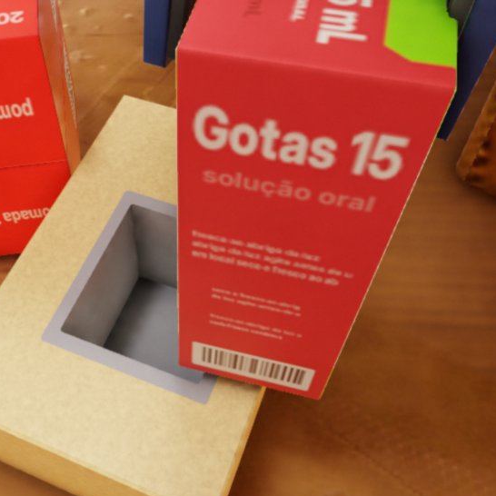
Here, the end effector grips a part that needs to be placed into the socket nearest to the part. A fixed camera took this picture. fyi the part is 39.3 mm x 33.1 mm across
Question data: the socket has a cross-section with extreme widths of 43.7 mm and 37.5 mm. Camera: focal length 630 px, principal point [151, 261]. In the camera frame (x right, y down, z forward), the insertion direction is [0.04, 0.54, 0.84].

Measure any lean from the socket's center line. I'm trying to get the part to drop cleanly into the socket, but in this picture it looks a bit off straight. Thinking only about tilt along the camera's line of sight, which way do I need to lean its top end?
Toward the camera

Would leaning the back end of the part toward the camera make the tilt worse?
No

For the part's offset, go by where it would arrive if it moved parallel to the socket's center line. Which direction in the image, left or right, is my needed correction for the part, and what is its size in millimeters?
Left, 26 mm

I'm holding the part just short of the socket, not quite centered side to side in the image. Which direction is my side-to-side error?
Rightward.

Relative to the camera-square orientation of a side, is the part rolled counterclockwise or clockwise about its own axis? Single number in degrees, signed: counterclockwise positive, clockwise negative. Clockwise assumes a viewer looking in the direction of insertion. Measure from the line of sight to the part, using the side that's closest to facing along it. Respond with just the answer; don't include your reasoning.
-1

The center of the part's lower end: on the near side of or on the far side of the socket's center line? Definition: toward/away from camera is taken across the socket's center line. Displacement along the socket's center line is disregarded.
Near side

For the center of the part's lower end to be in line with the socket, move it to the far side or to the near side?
Far side

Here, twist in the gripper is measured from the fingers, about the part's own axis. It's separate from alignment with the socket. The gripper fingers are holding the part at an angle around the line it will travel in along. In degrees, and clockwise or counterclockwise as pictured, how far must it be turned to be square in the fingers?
7 degrees, clockwise

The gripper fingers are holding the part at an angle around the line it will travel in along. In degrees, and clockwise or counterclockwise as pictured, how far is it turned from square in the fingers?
7 degrees, counterclockwise

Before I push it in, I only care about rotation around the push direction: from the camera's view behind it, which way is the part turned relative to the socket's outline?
Counterclockwise
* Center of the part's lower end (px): [262, 312]
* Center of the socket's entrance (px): [161, 285]
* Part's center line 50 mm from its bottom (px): [291, 171]
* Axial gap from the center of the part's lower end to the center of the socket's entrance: 2 mm
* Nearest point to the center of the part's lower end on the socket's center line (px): [161, 280]
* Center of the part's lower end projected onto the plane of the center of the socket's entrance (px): [261, 317]
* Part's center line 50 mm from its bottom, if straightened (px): [291, 181]
